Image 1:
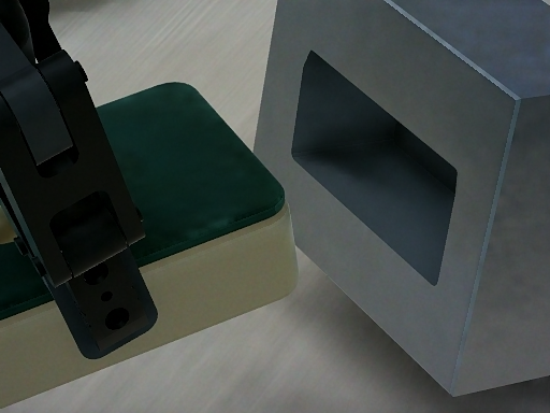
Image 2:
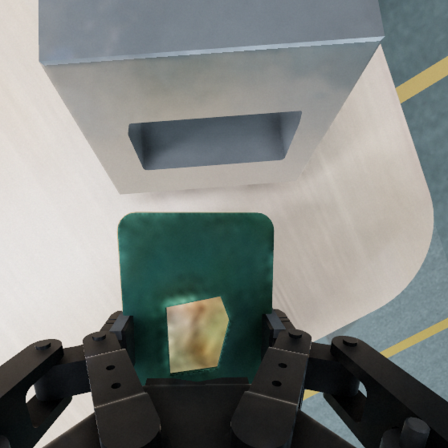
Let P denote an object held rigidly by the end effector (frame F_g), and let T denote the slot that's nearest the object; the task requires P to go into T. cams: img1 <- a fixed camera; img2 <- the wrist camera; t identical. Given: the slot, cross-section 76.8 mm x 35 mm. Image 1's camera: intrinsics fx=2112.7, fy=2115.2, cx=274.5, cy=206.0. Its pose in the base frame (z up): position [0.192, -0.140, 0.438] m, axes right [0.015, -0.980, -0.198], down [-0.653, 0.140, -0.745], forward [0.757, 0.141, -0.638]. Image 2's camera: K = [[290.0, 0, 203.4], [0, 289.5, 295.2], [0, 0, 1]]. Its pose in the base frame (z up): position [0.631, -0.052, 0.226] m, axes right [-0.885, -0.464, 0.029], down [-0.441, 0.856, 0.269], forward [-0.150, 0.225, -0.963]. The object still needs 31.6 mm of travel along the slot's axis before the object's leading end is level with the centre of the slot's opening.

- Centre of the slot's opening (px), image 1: (369,163)
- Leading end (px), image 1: (246,176)
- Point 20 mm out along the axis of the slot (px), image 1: (307,172)
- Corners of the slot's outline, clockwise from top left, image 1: (307,46), (461,172), (435,288), (288,154)
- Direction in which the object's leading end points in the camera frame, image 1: [0.89, -0.34, 0.31]
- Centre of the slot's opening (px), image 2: (214,144)
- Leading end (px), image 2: (195,213)
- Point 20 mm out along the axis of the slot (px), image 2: (217,183)
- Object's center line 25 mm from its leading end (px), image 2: (196,265)
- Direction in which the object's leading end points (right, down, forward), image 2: [-0.01, -0.99, -0.15]
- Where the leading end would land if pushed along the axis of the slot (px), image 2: (190,153)
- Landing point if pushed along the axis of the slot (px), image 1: (343,161)

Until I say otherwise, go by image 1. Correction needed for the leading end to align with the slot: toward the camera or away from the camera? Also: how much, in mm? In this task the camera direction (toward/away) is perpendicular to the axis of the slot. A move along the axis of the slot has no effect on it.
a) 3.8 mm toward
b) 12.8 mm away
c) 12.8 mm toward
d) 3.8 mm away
c

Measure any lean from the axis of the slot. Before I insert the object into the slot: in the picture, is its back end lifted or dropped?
Dropped

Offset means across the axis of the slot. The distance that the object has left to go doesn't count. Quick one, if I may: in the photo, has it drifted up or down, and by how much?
Up, 1.5 mm

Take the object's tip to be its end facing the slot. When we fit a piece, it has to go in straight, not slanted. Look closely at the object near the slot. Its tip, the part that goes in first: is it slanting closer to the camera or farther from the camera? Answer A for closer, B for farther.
A

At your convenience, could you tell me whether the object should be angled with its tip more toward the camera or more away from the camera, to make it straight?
Away

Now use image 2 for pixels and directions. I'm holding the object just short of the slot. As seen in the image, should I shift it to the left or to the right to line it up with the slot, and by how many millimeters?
To the right, 11.8 mm

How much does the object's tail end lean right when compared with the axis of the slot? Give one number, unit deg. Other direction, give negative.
-4
